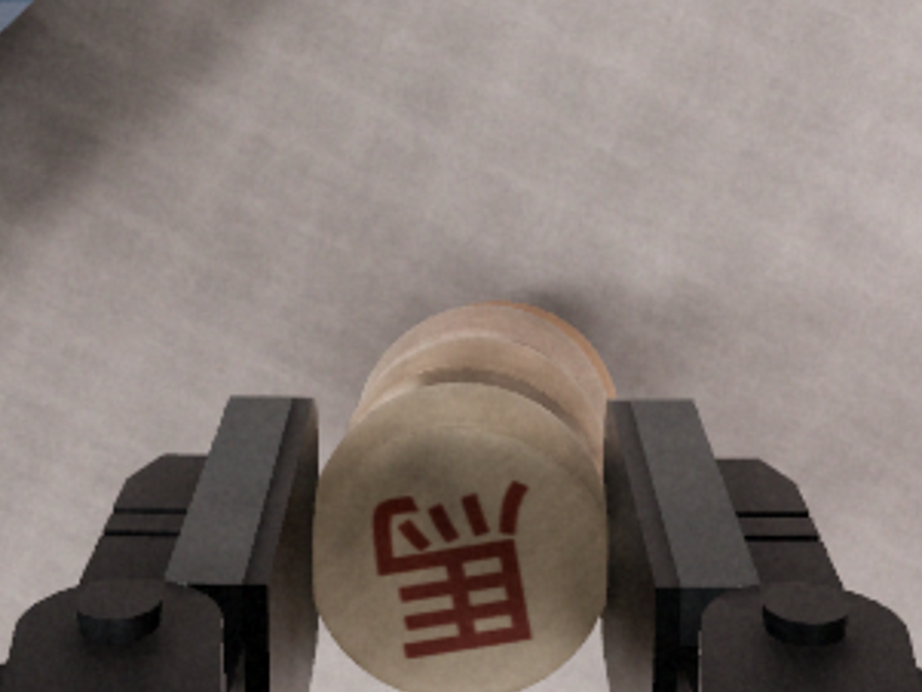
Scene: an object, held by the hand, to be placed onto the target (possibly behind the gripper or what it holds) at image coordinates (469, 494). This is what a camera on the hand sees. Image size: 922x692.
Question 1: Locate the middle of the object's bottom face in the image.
(460, 514)
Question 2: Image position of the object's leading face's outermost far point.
(423, 641)
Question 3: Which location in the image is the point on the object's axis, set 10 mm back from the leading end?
(460, 566)
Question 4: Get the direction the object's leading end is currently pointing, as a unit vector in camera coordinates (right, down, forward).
[0.00, -0.24, 0.97]
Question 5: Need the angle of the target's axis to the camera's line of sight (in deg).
21°
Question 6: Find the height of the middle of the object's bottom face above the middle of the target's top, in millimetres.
11.0 mm
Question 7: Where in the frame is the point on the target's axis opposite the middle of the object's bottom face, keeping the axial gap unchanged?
(456, 540)
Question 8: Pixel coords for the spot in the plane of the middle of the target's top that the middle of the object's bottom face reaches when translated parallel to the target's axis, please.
(473, 470)
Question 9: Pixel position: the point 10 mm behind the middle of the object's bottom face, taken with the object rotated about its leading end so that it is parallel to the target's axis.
(447, 559)
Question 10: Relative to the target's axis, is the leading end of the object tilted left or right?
left
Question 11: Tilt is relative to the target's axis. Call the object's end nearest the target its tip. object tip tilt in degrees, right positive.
-7
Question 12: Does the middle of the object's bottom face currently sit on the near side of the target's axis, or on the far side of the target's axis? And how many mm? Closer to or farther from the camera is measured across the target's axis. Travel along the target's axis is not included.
near side, 2.3 mm
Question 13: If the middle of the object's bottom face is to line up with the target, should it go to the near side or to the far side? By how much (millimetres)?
far side, 2.3 mm
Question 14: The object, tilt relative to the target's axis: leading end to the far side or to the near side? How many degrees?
near side, 2°
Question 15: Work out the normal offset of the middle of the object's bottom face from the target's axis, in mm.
2.4 mm
